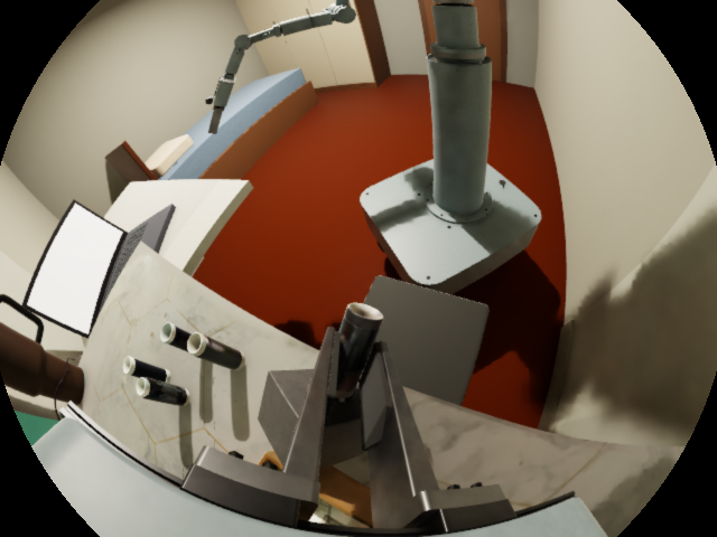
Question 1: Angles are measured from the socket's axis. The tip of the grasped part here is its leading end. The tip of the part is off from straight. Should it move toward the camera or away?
toward
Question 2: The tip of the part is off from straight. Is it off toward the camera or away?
away
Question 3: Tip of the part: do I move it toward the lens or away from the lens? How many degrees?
Toward the lens, 5°
